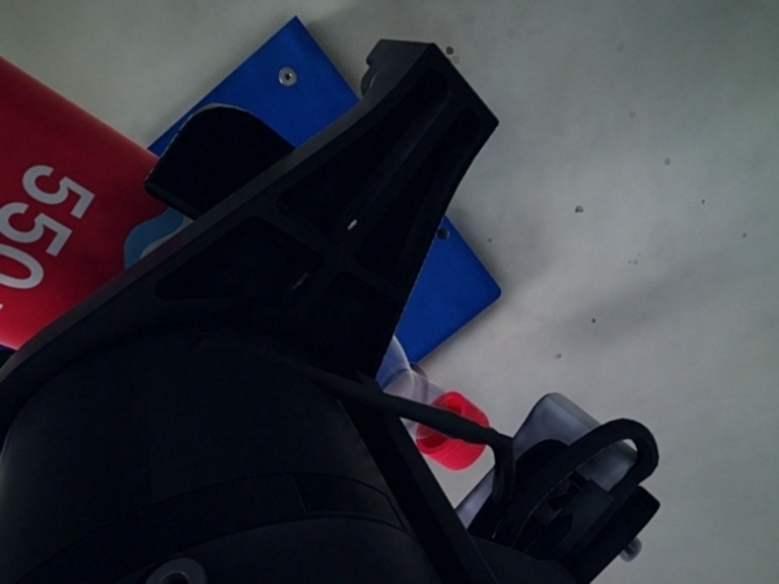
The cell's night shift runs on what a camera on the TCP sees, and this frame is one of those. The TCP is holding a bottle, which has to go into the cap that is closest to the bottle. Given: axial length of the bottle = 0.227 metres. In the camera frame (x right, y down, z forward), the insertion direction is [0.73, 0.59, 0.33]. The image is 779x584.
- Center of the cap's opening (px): (440, 421)
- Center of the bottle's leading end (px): (425, 410)
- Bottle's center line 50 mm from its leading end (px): (341, 369)
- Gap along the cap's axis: 10.7 mm
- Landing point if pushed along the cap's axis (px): (442, 422)
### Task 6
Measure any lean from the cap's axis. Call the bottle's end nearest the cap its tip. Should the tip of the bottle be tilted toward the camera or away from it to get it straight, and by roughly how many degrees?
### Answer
Toward the camera, 14°
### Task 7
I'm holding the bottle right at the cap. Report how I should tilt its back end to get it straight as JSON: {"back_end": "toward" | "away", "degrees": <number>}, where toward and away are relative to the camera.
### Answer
{"back_end": "away", "degrees": 14}
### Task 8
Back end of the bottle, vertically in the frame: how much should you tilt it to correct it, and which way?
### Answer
7°, up
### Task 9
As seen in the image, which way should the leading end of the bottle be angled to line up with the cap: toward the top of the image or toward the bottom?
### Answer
bottom
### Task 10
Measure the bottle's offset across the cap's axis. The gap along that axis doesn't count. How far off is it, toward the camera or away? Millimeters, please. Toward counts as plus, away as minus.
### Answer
+1.7 mm
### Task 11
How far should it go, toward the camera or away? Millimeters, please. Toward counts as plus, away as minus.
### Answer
-1.7 mm
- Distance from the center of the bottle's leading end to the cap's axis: 1.7 mm
